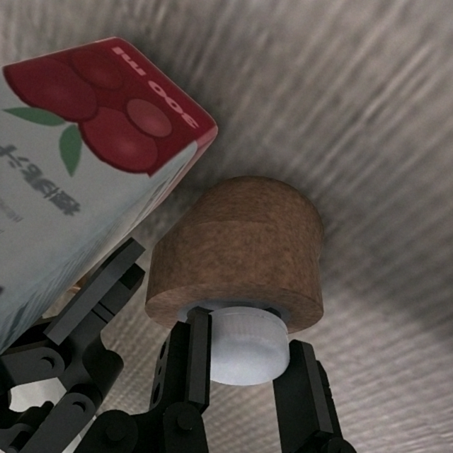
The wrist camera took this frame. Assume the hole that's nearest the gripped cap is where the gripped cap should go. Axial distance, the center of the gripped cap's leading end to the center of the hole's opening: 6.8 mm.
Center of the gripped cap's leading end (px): x=240, y=332
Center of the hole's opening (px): x=233, y=317
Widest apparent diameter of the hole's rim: 95 px
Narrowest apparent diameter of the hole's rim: 29 px
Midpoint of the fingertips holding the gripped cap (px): x=244, y=352
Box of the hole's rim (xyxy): [186, 301, 281, 330]
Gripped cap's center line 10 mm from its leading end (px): x=240, y=355
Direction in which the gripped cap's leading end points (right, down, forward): [0.03, -0.68, 0.73]
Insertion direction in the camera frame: [0.02, -0.86, 0.50]
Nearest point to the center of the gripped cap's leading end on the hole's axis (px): x=233, y=333
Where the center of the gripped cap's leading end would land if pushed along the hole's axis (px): x=240, y=316
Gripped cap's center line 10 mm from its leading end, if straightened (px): x=240, y=358
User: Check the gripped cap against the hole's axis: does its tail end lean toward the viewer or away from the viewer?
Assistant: Toward
